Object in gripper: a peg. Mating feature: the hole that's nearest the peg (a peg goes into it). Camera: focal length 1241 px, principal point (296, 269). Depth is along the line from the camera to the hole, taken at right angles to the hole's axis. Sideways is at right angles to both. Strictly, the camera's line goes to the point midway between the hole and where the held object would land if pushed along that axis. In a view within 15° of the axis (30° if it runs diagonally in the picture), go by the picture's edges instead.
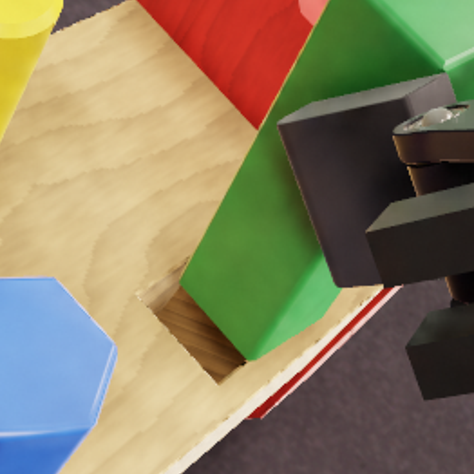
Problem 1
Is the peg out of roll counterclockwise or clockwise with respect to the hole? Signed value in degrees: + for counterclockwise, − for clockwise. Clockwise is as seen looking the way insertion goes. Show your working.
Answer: Across its lower end, its midline runs from (213, 260) to (287, 343)
Matched to the hole, that would run from (209, 262) to (290, 340)
So it's rolled about 5° clockwise
So: -5

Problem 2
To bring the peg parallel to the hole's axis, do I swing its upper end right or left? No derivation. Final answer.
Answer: Right

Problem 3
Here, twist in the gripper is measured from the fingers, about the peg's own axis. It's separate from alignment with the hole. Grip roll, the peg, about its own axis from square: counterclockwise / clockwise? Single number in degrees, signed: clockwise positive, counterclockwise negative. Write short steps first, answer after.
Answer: Across its lower end, its midline runs from (213, 260) to (287, 343)
Square in the fingers, that would run from (211, 261) to (288, 341)
So it's rolled about 3° clockwise
So: 3

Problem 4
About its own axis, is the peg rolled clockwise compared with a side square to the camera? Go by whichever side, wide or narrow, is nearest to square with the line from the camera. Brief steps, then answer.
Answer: Across its lower end, its midline runs from (213, 260) to (287, 343)
Square to the camera, that would run from (201, 271) to (298, 331)
So it's rolled about 21° clockwise
So: Yes

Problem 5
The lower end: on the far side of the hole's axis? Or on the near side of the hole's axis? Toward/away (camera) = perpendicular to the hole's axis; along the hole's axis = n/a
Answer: Far side

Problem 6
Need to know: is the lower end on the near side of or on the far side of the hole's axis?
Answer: Far side

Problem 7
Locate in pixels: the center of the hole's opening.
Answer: (216, 309)

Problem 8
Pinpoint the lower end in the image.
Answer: (249, 301)

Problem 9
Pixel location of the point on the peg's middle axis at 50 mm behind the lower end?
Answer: (420, 26)

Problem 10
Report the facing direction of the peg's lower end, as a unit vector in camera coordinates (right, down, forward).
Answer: [-0.38, 0.58, 0.72]

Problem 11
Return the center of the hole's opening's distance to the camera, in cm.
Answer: 16.5 cm

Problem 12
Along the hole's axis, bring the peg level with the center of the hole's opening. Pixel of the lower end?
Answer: (238, 314)

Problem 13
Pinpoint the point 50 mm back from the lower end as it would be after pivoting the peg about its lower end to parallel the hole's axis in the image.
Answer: (458, 60)

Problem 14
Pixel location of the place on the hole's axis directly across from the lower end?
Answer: (226, 296)
